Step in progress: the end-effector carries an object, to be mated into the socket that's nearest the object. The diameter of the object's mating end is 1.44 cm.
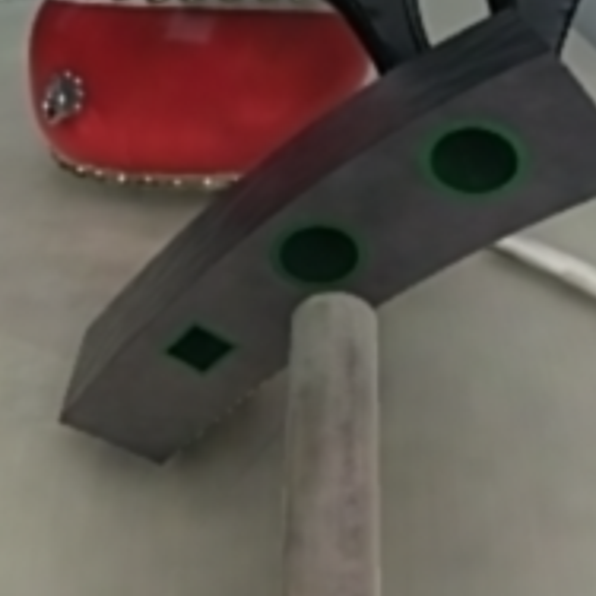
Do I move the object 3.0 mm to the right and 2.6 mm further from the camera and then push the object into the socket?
Not yet. That move goes the wrong way. Tilt the object's rear end 10° nearer to the camera, pivoting on its leading end. Shift the object 3.0 mm to the left and 2.6 mm further from the camera. Then slide it straight in.
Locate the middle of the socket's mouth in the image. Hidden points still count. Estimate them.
[318, 255]
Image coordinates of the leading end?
[334, 312]
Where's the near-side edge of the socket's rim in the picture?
[319, 226]
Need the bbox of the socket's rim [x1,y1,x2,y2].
[279, 226, 358, 283]
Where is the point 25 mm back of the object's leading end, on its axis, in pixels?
[332, 414]
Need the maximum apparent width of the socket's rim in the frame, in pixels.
79
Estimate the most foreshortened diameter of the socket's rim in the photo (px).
57
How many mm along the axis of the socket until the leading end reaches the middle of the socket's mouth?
25.9 mm
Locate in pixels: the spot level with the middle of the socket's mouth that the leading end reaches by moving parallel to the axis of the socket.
[334, 246]
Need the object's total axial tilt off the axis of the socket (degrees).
10
